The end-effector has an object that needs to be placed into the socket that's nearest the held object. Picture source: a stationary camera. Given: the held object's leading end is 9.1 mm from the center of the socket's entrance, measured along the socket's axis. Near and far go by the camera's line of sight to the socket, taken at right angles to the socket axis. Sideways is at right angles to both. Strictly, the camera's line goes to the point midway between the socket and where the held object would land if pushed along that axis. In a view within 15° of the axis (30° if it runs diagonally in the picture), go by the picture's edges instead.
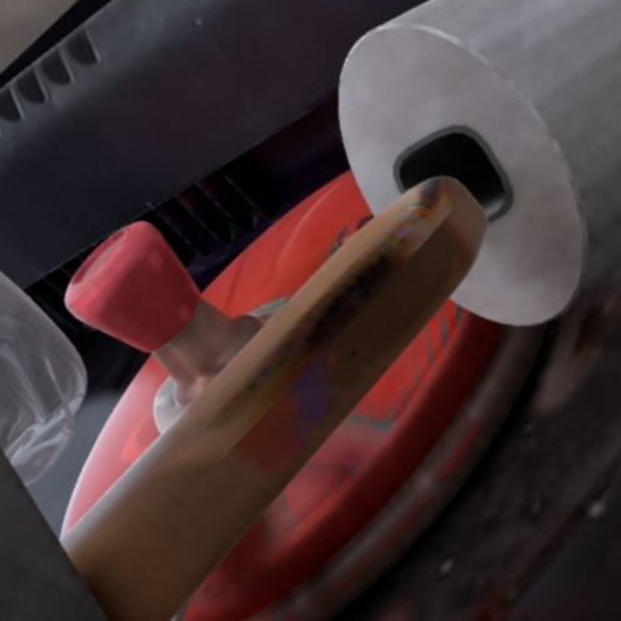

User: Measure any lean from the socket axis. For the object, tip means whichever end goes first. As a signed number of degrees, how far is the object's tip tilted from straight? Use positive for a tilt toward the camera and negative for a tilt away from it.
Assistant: -6°
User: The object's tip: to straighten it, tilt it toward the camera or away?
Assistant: Toward, by 6°.
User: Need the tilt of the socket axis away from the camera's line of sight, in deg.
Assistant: 56 degrees
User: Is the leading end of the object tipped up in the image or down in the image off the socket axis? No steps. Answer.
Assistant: up
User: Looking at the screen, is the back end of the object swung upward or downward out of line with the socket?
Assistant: downward
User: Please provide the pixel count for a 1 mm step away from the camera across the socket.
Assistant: 3.1
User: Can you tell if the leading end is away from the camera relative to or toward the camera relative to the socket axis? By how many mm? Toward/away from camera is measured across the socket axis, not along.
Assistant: toward, 9.2 mm
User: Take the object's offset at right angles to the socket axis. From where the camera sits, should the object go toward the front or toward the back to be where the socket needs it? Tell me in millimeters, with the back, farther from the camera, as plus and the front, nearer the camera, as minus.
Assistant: +9.2 mm
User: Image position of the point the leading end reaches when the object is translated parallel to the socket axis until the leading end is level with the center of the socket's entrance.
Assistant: (484, 183)
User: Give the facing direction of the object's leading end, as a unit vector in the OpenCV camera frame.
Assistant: [0.54, -0.58, 0.61]
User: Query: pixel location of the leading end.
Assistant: (448, 208)
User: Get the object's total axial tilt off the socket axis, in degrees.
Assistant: 12 degrees
